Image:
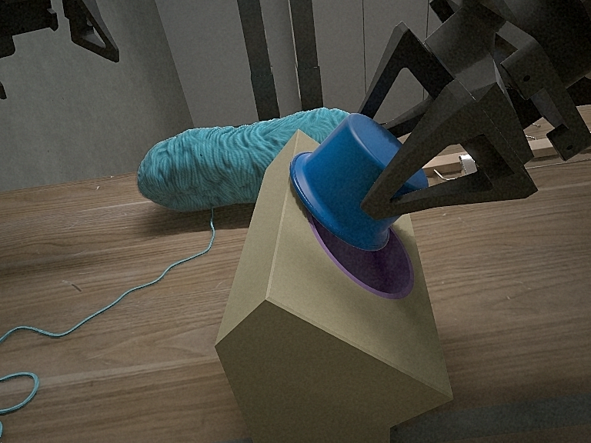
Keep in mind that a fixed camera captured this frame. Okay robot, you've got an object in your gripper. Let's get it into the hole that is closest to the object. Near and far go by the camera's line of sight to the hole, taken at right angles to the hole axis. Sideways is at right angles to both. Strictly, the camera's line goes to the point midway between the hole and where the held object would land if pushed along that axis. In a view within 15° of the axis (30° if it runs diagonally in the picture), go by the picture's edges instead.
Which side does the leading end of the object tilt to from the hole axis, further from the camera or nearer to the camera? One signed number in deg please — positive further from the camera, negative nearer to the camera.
-1
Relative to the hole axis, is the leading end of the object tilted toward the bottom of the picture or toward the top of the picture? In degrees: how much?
0°
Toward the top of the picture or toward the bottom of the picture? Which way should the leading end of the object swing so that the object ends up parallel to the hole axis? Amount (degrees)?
0°
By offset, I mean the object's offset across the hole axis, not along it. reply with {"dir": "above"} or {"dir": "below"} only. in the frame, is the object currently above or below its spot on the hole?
{"dir": "above"}
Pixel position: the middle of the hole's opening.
(362, 236)
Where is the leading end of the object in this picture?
(340, 200)
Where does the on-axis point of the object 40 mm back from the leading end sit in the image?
(383, 157)
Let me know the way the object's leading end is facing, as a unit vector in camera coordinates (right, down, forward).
[-0.59, 0.61, 0.53]
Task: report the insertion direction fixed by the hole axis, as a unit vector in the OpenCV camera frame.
[-0.58, 0.61, 0.54]
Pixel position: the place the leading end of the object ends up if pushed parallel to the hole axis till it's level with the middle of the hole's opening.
(336, 203)
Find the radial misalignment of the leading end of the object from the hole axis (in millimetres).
27.2 mm
